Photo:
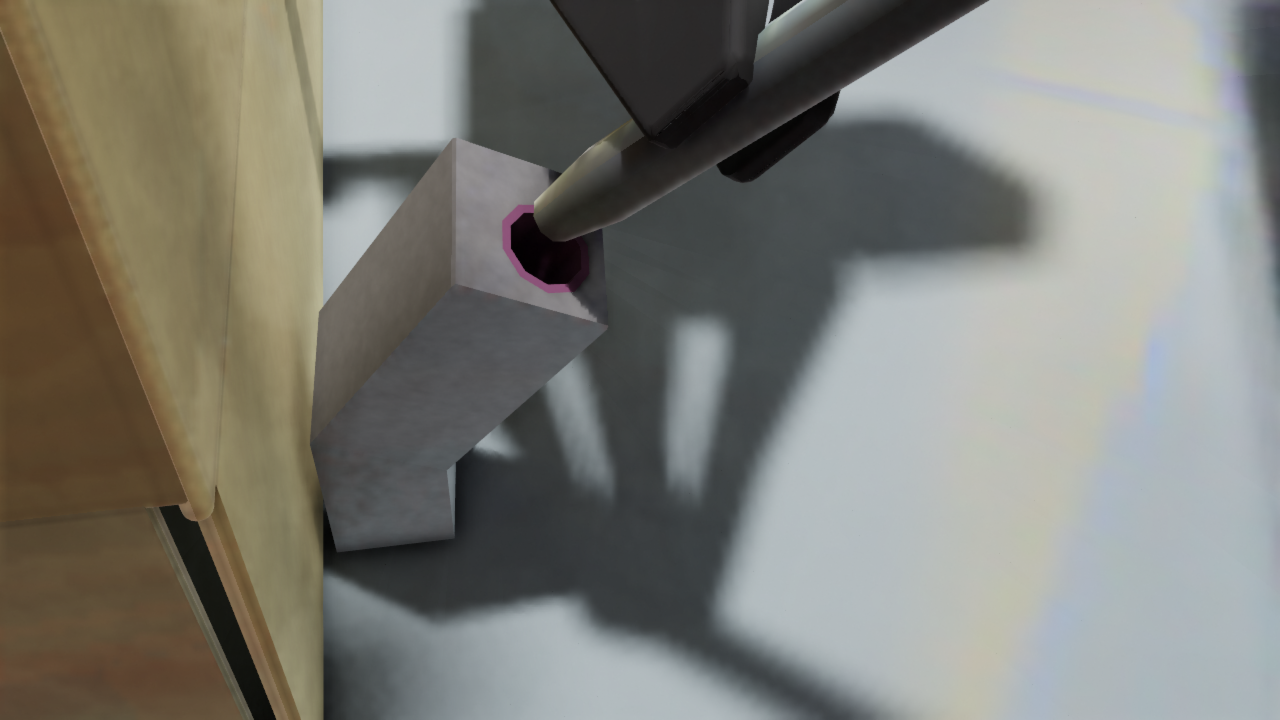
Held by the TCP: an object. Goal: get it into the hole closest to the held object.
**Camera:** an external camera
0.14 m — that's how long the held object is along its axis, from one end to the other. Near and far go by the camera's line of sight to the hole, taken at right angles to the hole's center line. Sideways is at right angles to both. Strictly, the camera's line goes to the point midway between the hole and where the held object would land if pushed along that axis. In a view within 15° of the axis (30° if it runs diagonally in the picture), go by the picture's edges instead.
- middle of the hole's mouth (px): [546, 248]
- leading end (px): [554, 217]
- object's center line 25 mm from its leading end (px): [682, 134]
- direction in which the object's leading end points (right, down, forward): [-0.61, 0.28, 0.74]
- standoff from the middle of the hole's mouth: 3 mm
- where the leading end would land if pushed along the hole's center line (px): [544, 228]
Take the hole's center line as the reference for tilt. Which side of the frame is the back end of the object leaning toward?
Right
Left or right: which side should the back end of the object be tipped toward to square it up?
Left
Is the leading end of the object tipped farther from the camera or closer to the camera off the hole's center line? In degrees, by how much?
5° farther
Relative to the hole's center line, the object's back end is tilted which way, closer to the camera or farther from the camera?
closer
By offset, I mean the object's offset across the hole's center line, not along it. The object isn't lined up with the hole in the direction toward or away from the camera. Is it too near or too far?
Too far
